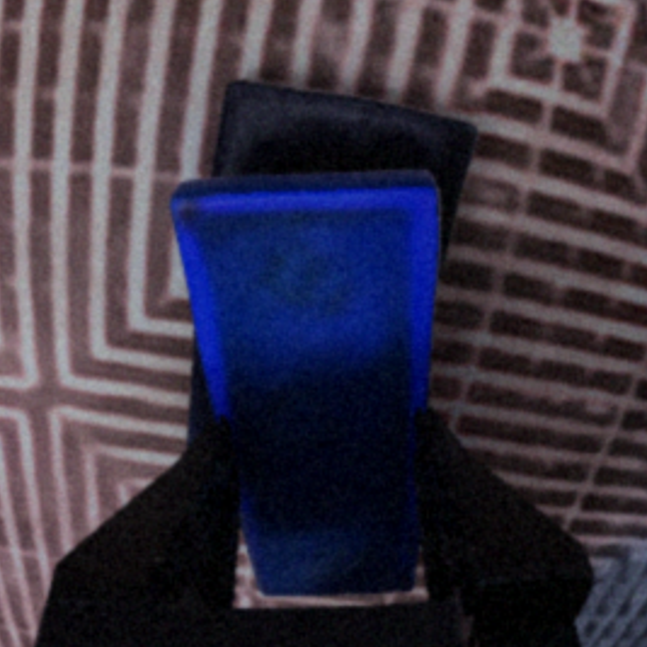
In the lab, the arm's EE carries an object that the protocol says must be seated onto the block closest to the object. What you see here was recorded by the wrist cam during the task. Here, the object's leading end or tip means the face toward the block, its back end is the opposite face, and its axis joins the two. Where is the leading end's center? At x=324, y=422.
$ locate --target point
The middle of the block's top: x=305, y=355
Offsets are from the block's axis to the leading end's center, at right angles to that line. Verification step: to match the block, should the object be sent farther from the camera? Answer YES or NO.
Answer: NO
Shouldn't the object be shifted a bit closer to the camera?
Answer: Yes
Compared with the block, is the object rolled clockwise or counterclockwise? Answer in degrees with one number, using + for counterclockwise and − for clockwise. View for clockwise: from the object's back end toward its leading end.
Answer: 14
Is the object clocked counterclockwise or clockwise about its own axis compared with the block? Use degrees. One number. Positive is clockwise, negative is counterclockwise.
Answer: -14
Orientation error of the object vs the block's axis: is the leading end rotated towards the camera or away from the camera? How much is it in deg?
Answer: Towards, 9°
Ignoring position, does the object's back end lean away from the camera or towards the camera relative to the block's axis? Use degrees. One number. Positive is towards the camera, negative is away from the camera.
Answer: -9
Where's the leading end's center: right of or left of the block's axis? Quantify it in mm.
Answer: Right, 6 mm
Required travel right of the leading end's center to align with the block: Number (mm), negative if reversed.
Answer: -6
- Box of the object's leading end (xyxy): [176, 164, 433, 571]
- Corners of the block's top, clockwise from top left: x=224, y=79, x=481, y=128, x=363, y=548, x=182, y=523
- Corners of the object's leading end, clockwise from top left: x=176, y=180, x=433, y=164, x=413, y=565, x=261, y=571
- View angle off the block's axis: 27°
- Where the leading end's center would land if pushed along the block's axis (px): x=324, y=397
